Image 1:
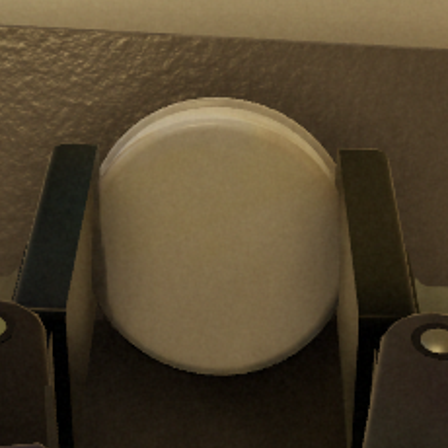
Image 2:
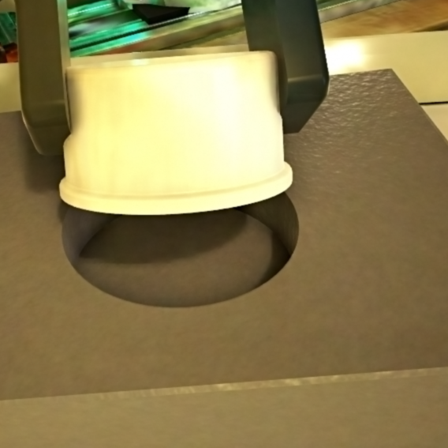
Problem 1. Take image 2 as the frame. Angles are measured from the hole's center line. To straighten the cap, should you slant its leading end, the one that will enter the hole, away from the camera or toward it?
away
